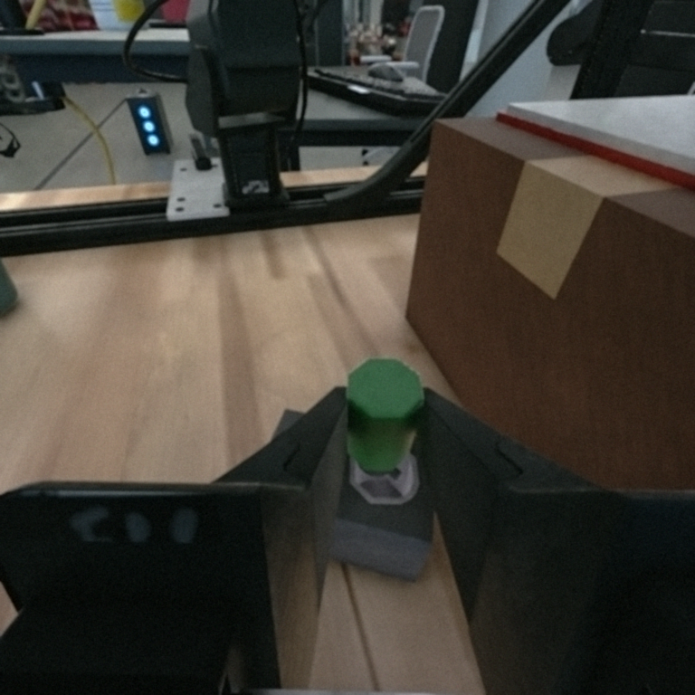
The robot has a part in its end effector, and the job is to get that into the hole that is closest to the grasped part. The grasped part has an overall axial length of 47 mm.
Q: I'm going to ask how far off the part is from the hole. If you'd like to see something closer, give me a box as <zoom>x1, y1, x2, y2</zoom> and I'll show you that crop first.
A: <zoom>260, 340, 460, 540</zoom>
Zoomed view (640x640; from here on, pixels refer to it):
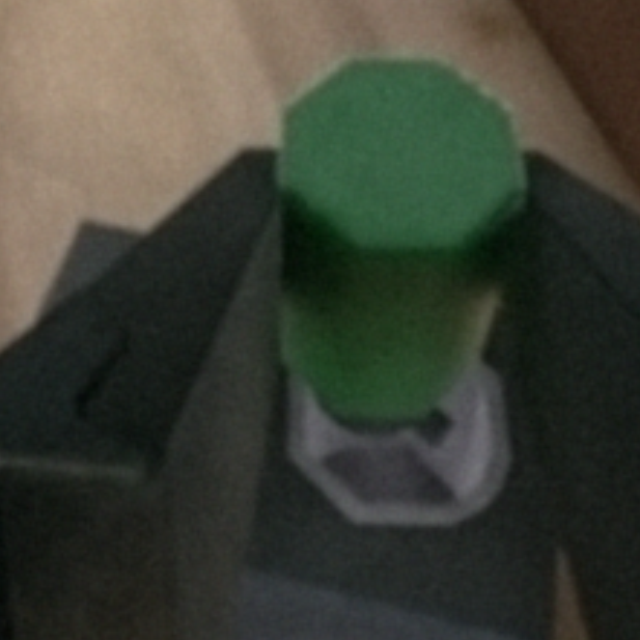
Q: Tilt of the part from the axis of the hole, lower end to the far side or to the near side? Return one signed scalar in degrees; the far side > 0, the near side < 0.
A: 6
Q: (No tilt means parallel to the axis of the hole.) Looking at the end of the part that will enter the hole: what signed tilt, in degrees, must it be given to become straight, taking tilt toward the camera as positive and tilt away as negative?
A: 6°
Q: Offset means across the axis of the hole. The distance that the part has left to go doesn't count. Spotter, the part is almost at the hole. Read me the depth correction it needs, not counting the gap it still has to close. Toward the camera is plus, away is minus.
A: +1 mm
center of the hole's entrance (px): x=396, y=415
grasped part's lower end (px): x=370, y=383
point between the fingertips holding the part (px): x=386, y=201
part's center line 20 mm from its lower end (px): x=381, y=298
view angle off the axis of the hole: 29 degrees
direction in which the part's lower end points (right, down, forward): [0.00, 0.66, 0.75]
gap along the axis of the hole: 3 mm
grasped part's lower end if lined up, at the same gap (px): x=399, y=400
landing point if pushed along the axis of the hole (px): x=368, y=398
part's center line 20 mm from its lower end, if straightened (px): x=382, y=280
